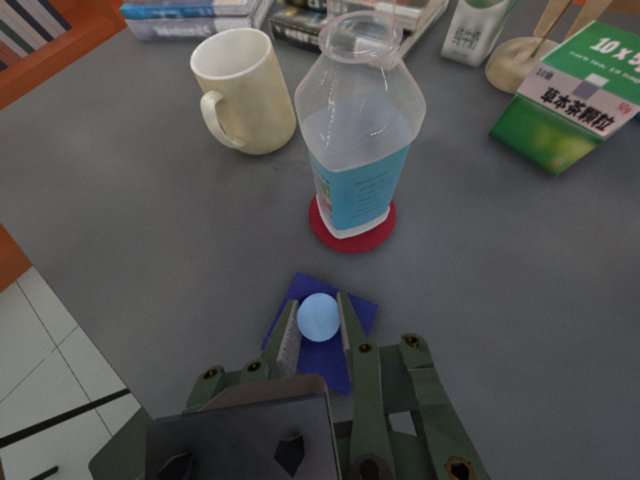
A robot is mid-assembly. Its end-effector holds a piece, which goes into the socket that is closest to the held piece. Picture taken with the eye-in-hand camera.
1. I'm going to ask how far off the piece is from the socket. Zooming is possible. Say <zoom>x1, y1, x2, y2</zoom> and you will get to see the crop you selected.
<zoom>270, 270, 370, 370</zoom>
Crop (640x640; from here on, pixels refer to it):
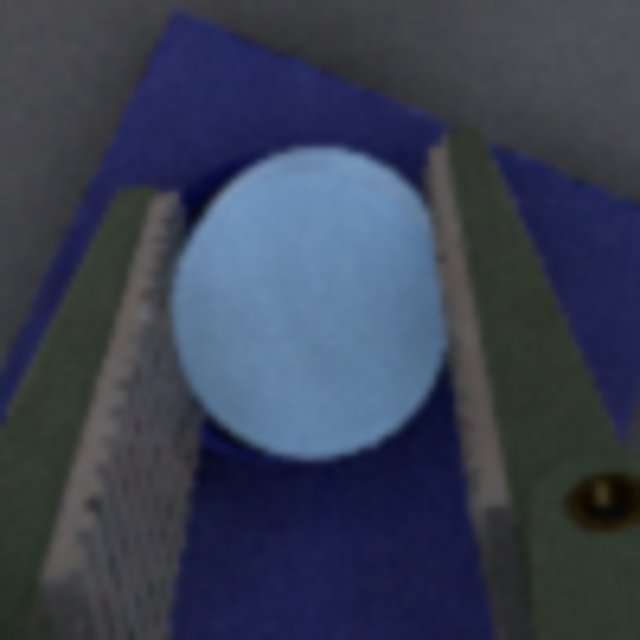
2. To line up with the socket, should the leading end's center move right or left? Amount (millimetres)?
left, 6.4 mm
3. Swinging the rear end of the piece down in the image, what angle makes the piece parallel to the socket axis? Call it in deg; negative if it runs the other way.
-15.0
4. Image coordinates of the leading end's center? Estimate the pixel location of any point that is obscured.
(320, 278)
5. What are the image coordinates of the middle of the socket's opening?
(275, 301)
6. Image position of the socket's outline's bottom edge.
(273, 462)
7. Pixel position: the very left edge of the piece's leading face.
(192, 280)
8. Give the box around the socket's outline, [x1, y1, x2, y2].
[132, 154, 421, 461]
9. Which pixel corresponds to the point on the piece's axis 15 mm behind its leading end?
(311, 306)
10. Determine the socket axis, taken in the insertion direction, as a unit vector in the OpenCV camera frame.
[0.11, 0.37, 0.92]
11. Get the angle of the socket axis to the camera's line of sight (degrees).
8.3°
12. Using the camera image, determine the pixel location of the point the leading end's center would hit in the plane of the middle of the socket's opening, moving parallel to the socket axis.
(326, 281)
